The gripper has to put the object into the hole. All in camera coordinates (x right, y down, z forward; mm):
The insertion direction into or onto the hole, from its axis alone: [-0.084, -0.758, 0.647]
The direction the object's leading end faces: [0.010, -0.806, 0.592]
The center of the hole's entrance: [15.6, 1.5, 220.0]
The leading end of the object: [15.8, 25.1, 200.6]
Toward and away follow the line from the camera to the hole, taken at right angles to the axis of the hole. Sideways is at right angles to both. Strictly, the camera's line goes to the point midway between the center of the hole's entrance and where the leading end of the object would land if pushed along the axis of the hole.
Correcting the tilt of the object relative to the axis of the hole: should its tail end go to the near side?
Yes

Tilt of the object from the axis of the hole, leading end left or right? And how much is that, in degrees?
6° right

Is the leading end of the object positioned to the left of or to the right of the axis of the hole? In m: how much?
0.003 m left
